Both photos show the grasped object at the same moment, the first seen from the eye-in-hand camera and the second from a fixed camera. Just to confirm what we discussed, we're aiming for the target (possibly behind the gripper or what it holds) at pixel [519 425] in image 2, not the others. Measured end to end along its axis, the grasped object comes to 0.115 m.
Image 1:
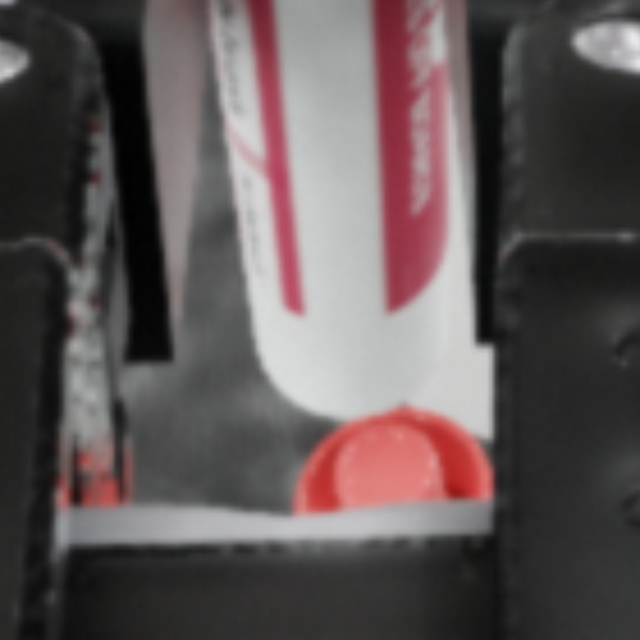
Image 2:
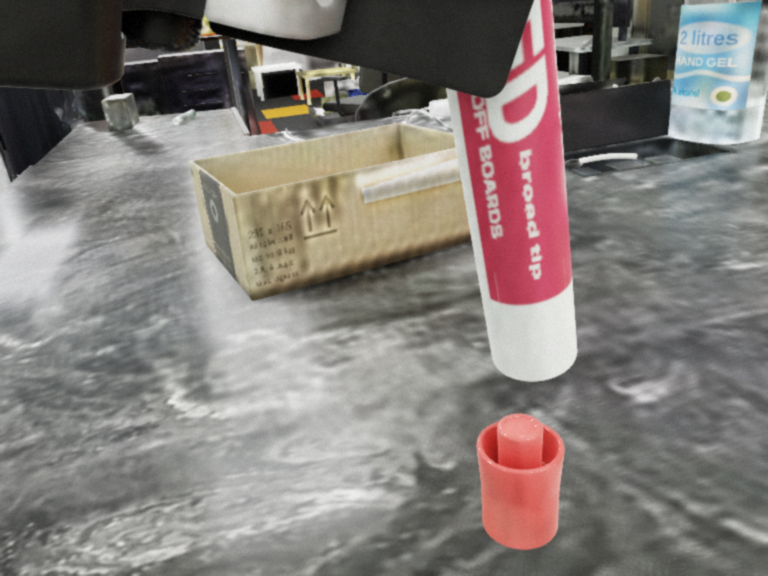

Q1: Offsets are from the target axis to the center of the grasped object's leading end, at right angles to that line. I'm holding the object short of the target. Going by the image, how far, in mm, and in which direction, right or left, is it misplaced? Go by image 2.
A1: 2.8 mm, right
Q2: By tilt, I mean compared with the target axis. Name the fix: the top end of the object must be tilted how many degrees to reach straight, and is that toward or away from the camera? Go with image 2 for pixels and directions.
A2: 11 degrees away from the camera
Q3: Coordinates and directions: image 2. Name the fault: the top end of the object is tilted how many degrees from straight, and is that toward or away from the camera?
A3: 11 degrees toward the camera
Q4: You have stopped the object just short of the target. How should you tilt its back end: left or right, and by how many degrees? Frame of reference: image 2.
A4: Right, 6°
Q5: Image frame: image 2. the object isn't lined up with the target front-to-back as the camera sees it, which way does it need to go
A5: forward, toward the camera
